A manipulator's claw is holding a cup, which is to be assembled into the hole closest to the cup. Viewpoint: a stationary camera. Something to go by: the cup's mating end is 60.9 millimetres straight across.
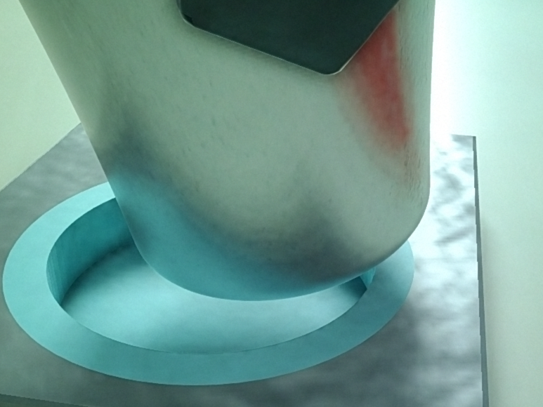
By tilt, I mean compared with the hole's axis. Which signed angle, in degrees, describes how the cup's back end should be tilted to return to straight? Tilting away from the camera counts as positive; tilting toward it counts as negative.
+5°
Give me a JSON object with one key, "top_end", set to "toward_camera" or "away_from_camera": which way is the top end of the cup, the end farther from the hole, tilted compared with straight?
{"top_end": "toward_camera"}
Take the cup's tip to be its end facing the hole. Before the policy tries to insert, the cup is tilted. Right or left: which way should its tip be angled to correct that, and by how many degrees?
Left, 10 degrees
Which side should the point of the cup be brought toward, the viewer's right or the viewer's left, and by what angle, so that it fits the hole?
The viewer's left, 10°
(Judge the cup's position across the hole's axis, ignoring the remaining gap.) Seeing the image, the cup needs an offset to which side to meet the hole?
The left
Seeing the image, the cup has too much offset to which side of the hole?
The right
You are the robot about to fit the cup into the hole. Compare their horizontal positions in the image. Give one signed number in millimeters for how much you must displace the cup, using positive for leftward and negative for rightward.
+14 mm
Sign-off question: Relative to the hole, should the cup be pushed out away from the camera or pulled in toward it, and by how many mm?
In toward the camera, 2 mm
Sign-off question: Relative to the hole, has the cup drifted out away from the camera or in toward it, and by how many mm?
Out away from the camera, 2 mm
